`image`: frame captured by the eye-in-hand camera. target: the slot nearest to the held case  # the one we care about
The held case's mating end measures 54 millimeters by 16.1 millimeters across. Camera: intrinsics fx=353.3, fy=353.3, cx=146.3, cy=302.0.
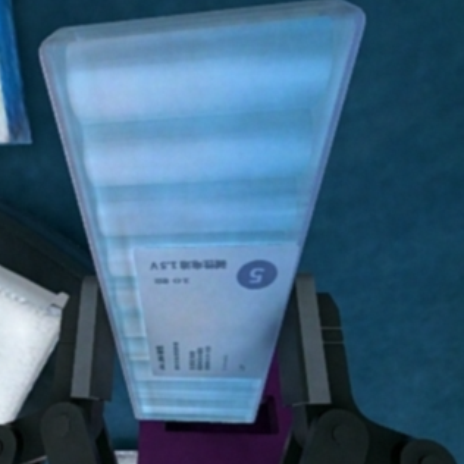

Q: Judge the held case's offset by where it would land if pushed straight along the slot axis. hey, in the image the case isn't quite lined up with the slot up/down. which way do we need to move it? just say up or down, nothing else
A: up

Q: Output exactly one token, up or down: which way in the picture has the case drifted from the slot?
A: down

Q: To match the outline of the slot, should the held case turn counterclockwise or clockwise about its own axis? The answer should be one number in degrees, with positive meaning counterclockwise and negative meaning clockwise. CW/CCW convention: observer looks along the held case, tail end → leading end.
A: 1

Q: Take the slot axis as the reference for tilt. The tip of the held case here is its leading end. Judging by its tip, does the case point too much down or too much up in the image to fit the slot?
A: down

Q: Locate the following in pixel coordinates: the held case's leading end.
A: (193, 406)

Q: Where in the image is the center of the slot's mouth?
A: (219, 412)

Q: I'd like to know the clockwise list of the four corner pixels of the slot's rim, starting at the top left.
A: (164, 392), (274, 394), (279, 435), (163, 431)

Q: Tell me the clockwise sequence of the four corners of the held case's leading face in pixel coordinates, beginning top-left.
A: (138, 390), (250, 393), (254, 424), (135, 420)

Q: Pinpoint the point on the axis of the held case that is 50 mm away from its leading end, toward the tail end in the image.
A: (193, 344)

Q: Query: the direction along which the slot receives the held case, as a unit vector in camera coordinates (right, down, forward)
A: [0.09, 0.50, 0.86]

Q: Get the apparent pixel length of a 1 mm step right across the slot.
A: 1.9

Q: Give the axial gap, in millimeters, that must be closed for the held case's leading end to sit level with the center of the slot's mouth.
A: Hard to tell when looking along the axis: roughly 6 to 27 mm. A look from the side would settle it.

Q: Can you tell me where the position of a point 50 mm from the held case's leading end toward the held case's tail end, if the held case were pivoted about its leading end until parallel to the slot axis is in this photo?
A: (197, 371)

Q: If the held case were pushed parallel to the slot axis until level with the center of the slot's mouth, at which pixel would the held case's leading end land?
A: (192, 416)

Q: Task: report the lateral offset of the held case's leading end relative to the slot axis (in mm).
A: 14.1 mm

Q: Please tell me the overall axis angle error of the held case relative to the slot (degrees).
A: 13°
